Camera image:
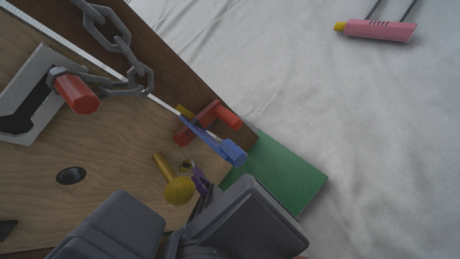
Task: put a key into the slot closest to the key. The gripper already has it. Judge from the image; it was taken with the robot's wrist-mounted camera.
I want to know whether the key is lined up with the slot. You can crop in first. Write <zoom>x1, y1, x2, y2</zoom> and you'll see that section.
<zoom>140, 120, 240, 220</zoom>
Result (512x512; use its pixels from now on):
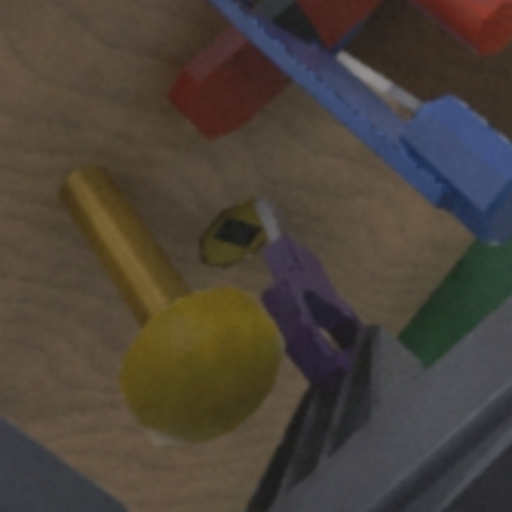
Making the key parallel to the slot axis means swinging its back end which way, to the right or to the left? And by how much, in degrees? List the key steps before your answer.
Leading end at [266, 202]
30 mm back along its center line: [315, 307]
If it were straight, that would be at [342, 292]
The difference has a component of 31.2 px to the left
At about 5.11 px/mm, that's 31.2 / 5.11 = 6.1 mm
Its back end leans asin(6.1 / 30) = 12° that way, so its leading end points to the right
So: Right, 12 deg
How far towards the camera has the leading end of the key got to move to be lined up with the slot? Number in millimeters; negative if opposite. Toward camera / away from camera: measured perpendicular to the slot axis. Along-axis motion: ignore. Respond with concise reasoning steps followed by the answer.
Leading end at [266, 202], slot at [237, 233]
Gap along the axis ≈ 3.0 mm
Pushed straight in, it lands at [259, 194]
Its miss has a component of 16.0 px nearer to the camera
Scale that way ≈ 2.65 px/mm
Offset = 16.0 / 2.65 = 6.0 mm
So: -6.0
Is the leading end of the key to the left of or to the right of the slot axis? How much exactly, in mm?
Right, 9.1 mm
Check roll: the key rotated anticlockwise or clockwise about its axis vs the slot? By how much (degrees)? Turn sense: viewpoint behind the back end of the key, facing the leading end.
Unclear from this view: probably between 12 deg clockwise and 19 deg anticlockwise. I'd look again from closer, or from another side.
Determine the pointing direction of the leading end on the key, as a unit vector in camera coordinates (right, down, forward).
[-0.47, -0.60, 0.65]
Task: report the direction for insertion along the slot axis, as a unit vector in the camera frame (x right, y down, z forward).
[-0.64, -0.51, 0.57]
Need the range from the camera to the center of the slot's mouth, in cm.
21.9 cm
